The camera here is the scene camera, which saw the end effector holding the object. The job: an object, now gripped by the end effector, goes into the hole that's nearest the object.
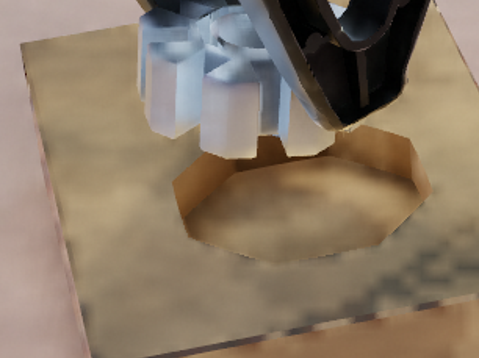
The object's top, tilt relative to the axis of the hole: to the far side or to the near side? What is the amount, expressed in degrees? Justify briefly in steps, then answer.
Bottom at (250, 107)
10 mm back along its center line: (254, 43)
If it were straight, that would be at (243, 46)
The difference has a component of 2.6 px to the far side
At about 3.66 px/mm, that's 2.6 / 3.66 = 0.7 mm
Its top leans asin(0.7 / 10) = 4° that way, so its bottom points to the near side
So: far side, 4°
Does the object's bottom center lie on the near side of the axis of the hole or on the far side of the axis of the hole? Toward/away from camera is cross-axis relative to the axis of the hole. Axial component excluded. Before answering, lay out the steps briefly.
Bottom at (250, 107), hole at (301, 186)
Gap along the axis ≈ 10.4 mm
Pushed straight in, it lands at (258, 168)
Its miss has a component of 22.4 px to the far side
Scale that way ≈ 3.86 px/mm
Offset = 22.4 / 3.86 = 5.8 mm
So: far side
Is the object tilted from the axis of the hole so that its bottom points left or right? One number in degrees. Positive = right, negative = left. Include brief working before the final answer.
Bottom at (250, 107)
10 mm back along its center line: (254, 43)
If it were straight, that would be at (243, 46)
The difference has a component of 11.1 px right
At about 7.22 px/mm, that's 11.1 / 7.22 = 1.5 mm
Its top leans asin(1.5 / 10) = 9° that way, so its bottom points left
So: -9
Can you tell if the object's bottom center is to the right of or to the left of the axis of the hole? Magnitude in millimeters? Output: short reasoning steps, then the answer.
Bottom at (250, 107), hole at (301, 186)
Gap along the axis ≈ 10.4 mm
Pushed straight in, it lands at (258, 168)
Its miss has a component of 40.9 px left
Scale that way ≈ 7.02 px/mm
Offset = 40.9 / 7.02 = 5.8 mm
So: left, 5.8 mm
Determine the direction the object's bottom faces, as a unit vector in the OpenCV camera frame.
[-0.08, 0.85, 0.53]
